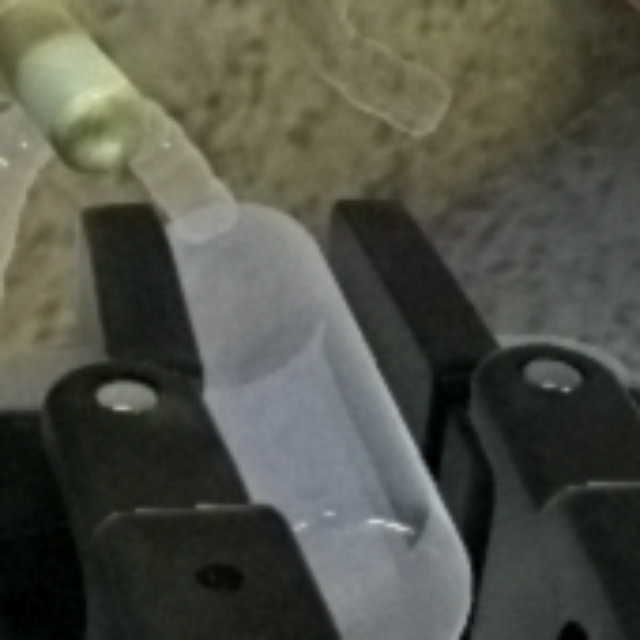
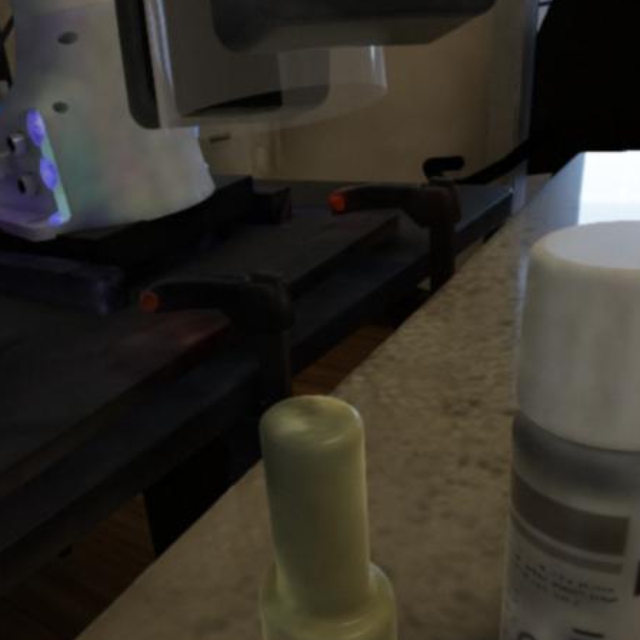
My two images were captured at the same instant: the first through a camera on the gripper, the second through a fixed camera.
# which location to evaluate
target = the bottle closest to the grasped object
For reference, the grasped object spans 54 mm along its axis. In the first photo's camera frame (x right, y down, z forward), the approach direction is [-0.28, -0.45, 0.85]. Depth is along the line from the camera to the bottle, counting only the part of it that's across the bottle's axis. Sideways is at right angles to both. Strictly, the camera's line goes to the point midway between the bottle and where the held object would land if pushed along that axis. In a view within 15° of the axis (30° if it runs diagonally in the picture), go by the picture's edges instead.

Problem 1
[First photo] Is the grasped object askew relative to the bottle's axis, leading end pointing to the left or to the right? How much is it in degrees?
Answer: Right, 7.8 degrees

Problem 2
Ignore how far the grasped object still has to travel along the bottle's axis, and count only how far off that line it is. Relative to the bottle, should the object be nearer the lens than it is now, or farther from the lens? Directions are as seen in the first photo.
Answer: Nearer

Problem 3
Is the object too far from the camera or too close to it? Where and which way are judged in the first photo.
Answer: Too far from the camera, by 1.5 mm.

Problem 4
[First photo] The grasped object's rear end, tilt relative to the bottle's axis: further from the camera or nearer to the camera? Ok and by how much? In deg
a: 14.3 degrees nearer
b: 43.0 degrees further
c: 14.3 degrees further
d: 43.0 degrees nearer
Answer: a
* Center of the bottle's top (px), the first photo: (105, 133)
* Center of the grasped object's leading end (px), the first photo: (226, 297)
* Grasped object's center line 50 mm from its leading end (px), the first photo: (336, 581)
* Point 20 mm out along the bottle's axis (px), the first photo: (171, 215)
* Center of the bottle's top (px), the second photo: (309, 416)
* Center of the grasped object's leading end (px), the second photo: (270, 114)
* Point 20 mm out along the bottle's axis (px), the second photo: (296, 254)
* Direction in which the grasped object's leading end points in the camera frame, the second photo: [0.13, 0.98, 0.16]
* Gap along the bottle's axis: 34.4 mm
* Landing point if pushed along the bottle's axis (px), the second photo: (297, 421)
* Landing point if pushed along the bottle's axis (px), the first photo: (105, 146)

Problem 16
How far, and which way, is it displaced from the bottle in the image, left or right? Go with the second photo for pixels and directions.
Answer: 1.4 mm left

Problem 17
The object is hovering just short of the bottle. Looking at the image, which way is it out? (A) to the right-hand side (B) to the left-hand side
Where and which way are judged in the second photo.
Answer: B
